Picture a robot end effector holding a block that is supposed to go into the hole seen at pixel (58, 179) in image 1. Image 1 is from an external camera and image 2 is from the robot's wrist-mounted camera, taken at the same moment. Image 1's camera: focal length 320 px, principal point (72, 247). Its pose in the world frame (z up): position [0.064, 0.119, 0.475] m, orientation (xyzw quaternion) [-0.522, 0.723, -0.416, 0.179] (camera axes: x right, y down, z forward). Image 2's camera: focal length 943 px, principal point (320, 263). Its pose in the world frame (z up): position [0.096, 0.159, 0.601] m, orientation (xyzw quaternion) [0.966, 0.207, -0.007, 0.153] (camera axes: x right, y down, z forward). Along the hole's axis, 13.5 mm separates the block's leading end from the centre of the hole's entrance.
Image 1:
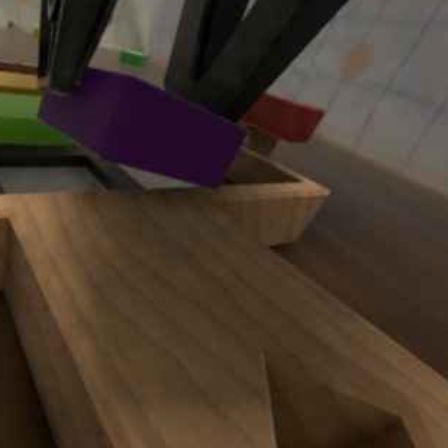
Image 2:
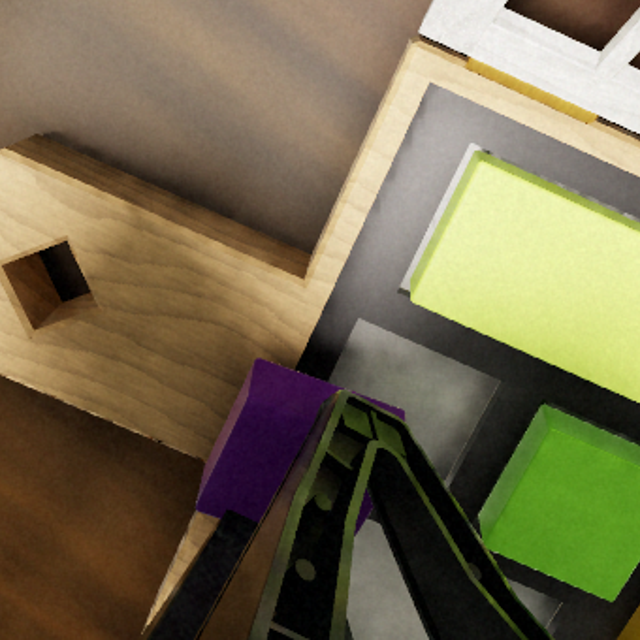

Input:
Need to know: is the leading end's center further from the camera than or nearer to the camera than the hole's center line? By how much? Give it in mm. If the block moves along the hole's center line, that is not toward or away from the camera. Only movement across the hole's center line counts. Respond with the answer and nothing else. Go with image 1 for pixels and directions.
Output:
nearer, 11.4 mm
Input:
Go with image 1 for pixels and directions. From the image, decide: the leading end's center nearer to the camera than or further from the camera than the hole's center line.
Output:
nearer
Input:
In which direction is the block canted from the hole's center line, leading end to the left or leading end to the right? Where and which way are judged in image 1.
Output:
left
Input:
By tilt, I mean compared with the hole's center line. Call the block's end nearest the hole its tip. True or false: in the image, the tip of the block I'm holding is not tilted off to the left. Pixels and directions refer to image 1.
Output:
False
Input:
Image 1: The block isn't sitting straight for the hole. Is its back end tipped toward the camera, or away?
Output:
Away
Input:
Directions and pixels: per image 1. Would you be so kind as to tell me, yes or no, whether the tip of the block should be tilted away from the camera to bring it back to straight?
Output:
Yes
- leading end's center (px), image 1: (122, 153)
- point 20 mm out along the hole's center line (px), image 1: (73, 92)
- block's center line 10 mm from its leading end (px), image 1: (143, 99)
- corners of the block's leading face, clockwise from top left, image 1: (34, 118), (134, 149), (218, 191), (100, 160)
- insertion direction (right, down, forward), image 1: [-0.18, 0.79, 0.59]
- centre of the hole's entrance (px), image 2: (398, 417)
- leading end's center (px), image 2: (302, 438)
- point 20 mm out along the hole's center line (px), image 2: (398, 470)
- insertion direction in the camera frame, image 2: [0.08, -0.29, 0.95]
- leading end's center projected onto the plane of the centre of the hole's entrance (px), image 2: (309, 404)
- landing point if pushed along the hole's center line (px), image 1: (105, 213)
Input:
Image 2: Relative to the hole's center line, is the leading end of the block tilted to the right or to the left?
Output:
left
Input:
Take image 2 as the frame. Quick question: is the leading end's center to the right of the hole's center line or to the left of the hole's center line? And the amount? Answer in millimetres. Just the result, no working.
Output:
left, 16.7 mm
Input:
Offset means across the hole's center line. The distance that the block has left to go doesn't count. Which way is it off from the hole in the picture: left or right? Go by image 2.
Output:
Left
